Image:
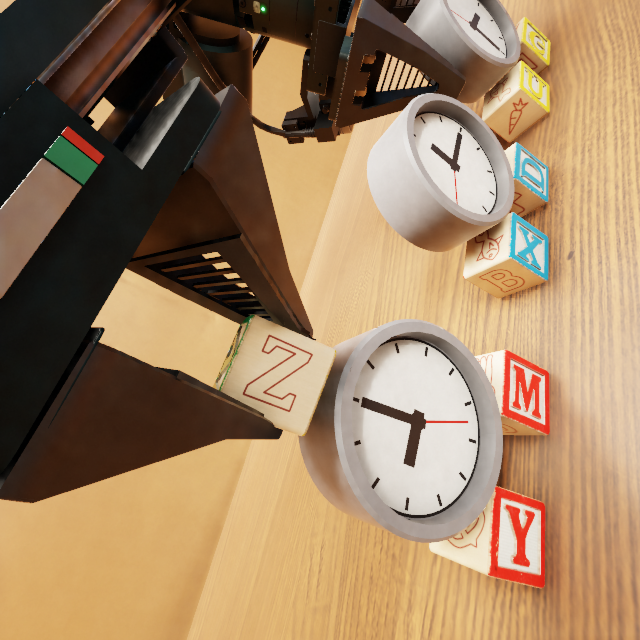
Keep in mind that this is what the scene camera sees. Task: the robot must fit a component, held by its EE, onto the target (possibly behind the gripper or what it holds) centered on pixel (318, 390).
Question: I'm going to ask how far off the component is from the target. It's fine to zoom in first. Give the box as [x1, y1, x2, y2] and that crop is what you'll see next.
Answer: [190, 270, 400, 480]
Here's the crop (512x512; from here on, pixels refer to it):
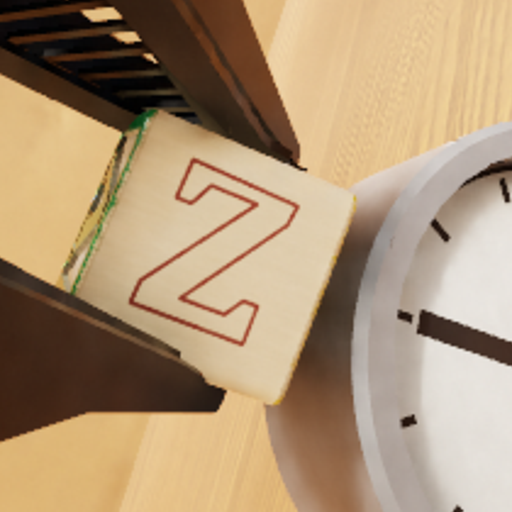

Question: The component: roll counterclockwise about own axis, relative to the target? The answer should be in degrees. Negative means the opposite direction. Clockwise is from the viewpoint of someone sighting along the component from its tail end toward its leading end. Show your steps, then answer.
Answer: Across its leading end, its midline runs from (252, 383) to (327, 192)
Matched to the target, that would run from (260, 386) to (318, 194)
So it's rolled about 15° clockwise
Final answer: -15

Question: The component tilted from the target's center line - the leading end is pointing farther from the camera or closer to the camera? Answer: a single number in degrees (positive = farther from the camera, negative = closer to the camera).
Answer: -3

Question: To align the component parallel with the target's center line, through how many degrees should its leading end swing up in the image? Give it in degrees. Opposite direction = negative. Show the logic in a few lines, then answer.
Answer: Leading end at (290, 286)
30 mm back along its center line: (96, 210)
If it were straight, that would be at (96, 212)
The difference has a component of 1.5 px up in the image
At about 7.5 px/mm, that's 1.5 / 7.5 = 0.2 mm
Its tail end leans asin(0.2 / 30) = 0° that way
Final answer: 0

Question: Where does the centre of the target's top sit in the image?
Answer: (312, 292)

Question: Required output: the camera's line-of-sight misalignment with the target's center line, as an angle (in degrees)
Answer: 67°

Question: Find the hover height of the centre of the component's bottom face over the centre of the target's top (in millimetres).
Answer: 3.7 mm

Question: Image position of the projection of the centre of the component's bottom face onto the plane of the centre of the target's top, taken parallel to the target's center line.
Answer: (312, 294)

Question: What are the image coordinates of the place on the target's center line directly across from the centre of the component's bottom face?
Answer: (290, 284)
